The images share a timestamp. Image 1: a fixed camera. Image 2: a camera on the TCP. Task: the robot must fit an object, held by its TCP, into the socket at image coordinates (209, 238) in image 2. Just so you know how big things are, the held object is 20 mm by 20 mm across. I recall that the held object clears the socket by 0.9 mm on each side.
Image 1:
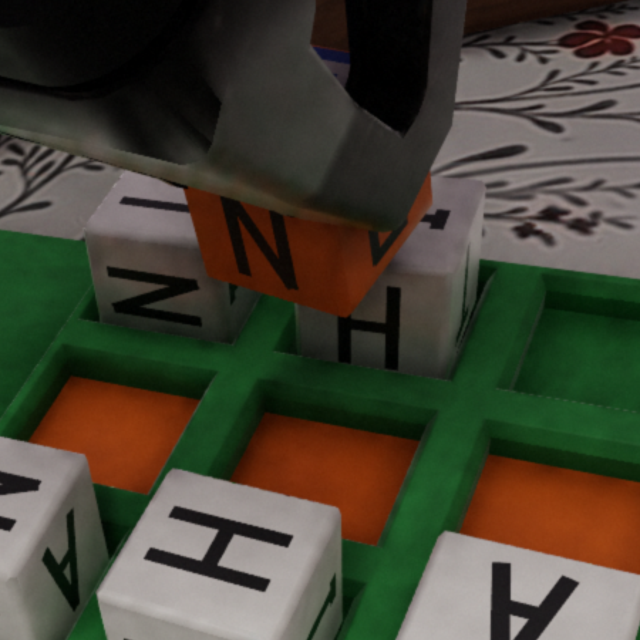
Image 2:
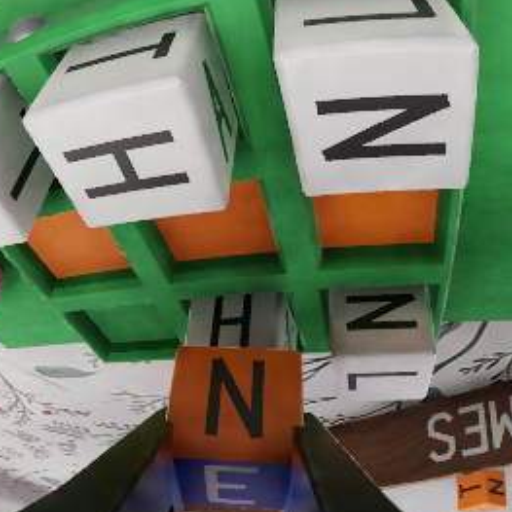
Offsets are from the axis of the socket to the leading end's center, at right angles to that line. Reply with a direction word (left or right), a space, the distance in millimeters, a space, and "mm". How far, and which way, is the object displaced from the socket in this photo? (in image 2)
right 8.0 mm
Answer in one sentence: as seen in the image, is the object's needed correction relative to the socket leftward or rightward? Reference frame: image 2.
Its needed correction is leftward.
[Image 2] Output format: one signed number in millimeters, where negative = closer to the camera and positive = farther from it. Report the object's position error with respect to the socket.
11.6
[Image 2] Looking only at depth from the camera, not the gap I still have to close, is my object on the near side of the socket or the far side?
It's on the far side.
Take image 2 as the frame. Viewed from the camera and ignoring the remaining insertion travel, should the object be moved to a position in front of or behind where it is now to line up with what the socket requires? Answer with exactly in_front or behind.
in_front
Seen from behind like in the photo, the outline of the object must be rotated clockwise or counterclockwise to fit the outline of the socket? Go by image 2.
counterclockwise
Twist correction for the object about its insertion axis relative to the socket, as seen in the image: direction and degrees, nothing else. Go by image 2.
counterclockwise 13°
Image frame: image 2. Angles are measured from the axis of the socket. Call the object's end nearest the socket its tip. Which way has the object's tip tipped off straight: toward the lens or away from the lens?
Away from the lens, by 9°.
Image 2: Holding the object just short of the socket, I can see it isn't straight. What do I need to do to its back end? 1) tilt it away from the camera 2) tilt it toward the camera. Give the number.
1
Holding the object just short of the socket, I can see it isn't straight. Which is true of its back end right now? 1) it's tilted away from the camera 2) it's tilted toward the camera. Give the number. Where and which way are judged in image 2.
2
